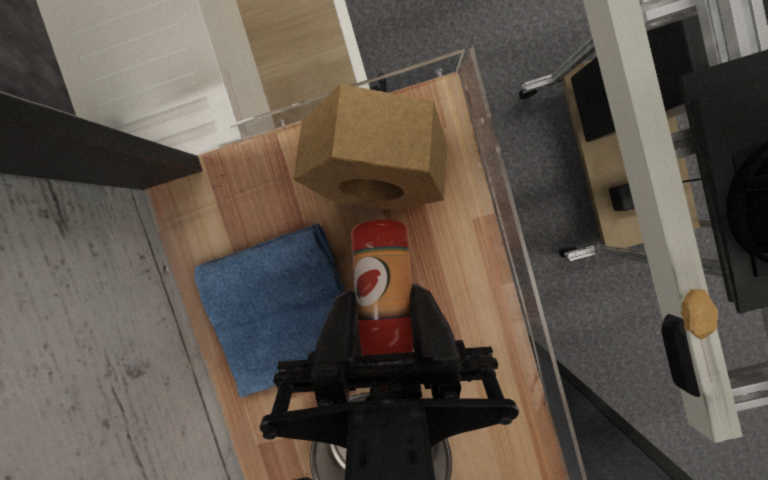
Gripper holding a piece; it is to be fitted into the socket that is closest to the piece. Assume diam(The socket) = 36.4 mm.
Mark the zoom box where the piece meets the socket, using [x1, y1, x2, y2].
[240, 100, 520, 380]
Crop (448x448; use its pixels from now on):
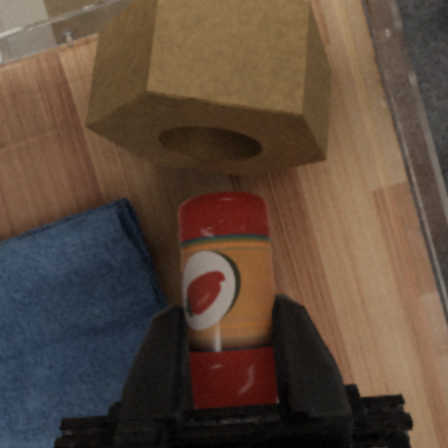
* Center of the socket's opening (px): (210, 145)
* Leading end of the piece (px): (222, 200)
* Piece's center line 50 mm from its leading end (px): (232, 336)
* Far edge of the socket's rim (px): (210, 159)
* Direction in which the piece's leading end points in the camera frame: [-0.07, -0.98, 0.18]
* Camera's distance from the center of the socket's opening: 16.2 cm
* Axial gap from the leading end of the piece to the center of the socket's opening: 1.6 cm
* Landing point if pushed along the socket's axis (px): (226, 158)
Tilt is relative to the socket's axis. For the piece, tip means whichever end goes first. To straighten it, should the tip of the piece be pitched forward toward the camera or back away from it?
The tip should be pitched forward toward the camera.
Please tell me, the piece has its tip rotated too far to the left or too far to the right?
Too far to the left.
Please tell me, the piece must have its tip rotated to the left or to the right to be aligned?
To the right.
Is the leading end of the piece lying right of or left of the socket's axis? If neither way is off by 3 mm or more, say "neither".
Right
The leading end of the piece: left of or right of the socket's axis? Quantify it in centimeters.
Right, 0.6 cm
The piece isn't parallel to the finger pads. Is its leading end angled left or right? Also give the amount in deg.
0 deg
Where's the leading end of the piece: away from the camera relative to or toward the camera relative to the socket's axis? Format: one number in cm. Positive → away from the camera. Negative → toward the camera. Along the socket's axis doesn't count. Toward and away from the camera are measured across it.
1.4
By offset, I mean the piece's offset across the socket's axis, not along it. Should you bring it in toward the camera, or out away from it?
In toward the camera
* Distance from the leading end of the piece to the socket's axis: 1.6 cm
